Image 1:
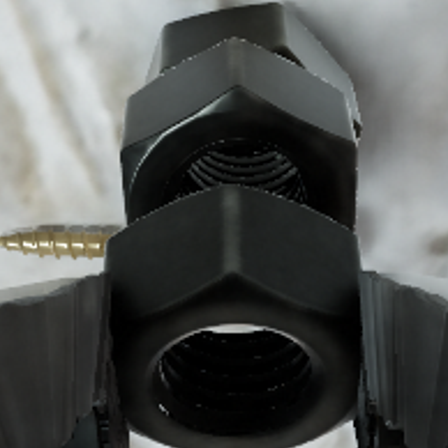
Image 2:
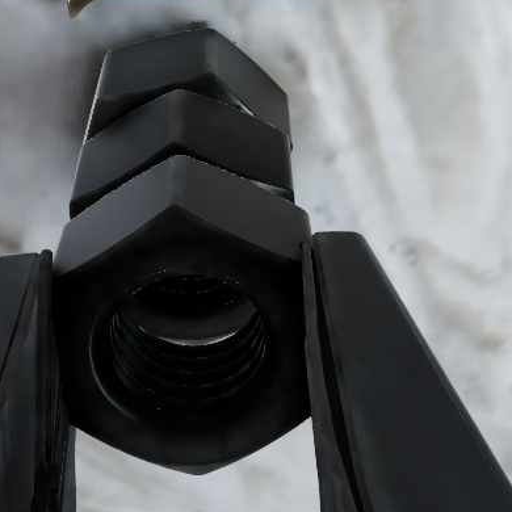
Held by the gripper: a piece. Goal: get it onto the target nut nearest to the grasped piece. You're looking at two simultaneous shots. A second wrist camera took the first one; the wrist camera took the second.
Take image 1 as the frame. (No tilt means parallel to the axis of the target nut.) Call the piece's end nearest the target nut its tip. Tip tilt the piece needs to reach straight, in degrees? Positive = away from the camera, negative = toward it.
+10°

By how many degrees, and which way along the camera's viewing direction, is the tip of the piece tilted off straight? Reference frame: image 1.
10° toward the camera

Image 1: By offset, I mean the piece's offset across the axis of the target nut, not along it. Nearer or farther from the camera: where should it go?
nearer
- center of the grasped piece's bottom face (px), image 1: [234, 278]
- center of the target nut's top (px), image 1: [241, 213]
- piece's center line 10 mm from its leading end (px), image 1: [235, 366]
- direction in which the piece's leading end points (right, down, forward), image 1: [-0.06, -0.76, 0.64]
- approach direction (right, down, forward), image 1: [-0.08, -0.64, 0.76]
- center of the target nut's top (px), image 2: [185, 256]
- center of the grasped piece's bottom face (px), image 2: [190, 276]
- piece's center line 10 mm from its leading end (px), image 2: [187, 339]
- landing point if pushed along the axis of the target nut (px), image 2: [192, 232]
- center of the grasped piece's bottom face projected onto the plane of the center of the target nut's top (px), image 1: [232, 237]

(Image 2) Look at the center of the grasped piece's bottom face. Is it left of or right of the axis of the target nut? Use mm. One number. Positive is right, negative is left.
+0.6
